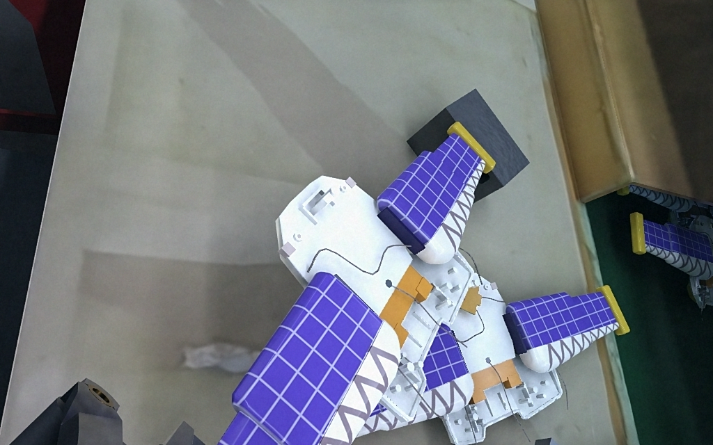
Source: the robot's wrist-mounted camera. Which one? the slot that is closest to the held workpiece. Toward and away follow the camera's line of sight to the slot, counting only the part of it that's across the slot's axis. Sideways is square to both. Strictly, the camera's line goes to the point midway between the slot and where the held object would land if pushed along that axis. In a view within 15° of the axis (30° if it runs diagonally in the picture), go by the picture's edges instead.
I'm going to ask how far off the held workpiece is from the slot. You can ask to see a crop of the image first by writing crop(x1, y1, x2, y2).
crop(240, 10, 540, 310)
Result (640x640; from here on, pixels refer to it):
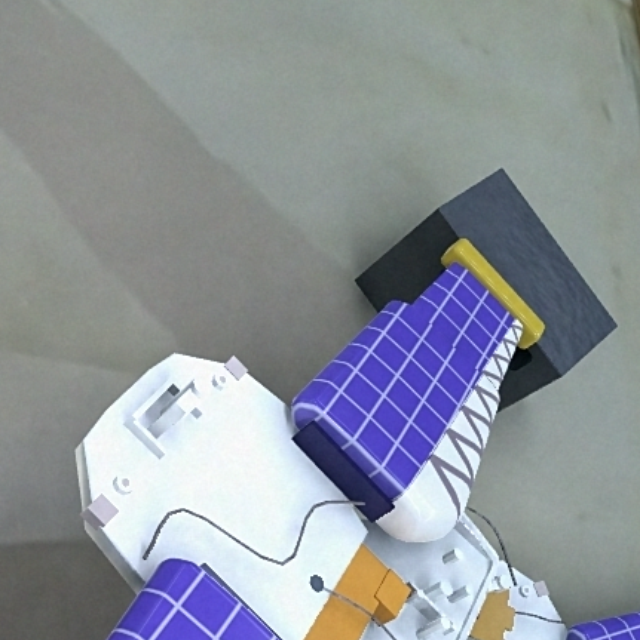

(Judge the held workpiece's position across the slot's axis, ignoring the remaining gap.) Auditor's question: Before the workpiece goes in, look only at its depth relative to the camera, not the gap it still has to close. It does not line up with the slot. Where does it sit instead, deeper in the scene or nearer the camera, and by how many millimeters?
Nearer the camera, 17 mm

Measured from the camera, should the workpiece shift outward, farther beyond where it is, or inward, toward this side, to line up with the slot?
Outward

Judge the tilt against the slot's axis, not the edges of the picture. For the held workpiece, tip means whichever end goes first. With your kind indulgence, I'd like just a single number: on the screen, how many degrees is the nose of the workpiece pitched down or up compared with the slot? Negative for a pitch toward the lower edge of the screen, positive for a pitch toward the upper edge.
+10.2°

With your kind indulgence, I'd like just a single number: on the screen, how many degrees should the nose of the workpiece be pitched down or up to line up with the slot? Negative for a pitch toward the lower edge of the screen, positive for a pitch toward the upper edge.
-10.2°

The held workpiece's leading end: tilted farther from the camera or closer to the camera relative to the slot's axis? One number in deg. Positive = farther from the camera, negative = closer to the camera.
12.1

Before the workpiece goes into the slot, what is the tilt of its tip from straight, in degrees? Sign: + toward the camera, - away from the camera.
-12.1°
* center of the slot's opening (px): (485, 315)
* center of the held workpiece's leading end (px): (497, 287)
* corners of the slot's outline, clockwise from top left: (437, 271), (458, 255), (535, 359), (512, 373)
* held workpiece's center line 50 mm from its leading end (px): (452, 358)
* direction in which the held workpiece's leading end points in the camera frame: [0.43, -0.53, 0.73]
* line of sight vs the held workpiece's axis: 28.4°
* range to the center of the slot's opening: 37.1 cm
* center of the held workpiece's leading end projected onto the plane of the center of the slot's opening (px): (509, 278)
